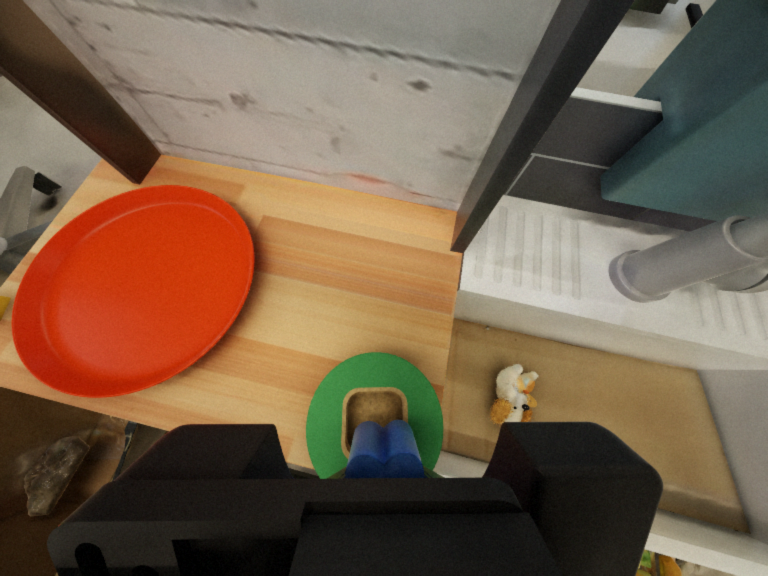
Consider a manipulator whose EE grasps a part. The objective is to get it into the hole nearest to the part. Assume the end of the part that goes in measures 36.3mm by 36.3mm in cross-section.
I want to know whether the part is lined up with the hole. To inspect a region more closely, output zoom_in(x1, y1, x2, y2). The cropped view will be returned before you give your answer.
zoom_in(290, 366, 500, 576)
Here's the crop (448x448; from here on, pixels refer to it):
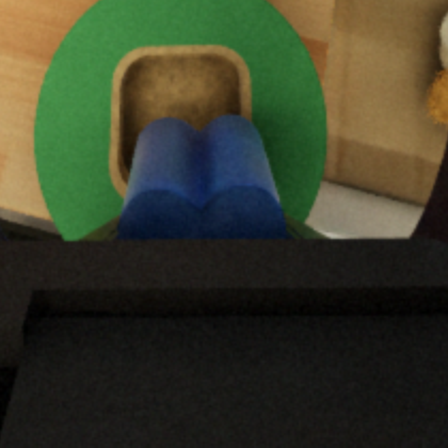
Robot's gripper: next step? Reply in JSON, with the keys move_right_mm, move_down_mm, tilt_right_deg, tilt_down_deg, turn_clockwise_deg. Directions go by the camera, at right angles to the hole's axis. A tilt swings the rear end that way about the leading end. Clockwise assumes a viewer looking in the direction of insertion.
{"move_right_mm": -5.5, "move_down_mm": -14.9, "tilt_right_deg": 0, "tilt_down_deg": -10, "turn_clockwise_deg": 1}
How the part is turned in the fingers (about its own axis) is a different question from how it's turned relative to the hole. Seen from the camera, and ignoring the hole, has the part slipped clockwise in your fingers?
No
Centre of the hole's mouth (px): (181, 121)
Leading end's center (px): (200, 183)
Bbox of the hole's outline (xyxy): [116, 53, 246, 196]
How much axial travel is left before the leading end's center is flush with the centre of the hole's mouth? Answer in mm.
Unclear when looking along the axis: about 0 to 9 mm. A side view would settle it.
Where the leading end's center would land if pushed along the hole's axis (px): (199, 179)
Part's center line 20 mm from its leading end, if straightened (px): (201, 209)
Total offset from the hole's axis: 16 mm
